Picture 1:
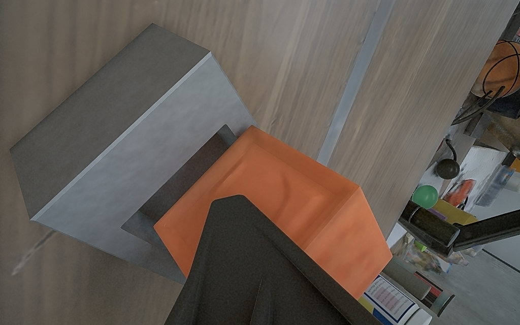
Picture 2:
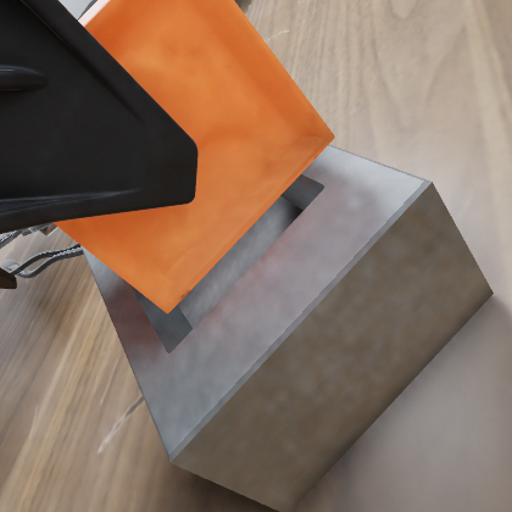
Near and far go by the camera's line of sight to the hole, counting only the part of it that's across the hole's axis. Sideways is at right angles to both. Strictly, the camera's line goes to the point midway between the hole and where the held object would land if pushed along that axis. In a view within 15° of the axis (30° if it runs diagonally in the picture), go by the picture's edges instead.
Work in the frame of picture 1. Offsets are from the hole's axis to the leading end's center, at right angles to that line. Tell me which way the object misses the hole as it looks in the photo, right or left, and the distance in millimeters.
Right, 8 millimeters
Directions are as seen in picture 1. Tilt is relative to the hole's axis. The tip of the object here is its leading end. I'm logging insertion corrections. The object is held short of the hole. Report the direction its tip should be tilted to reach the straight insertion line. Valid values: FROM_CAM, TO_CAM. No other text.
TO_CAM
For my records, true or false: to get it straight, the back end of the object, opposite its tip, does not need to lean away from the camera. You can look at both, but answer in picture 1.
False
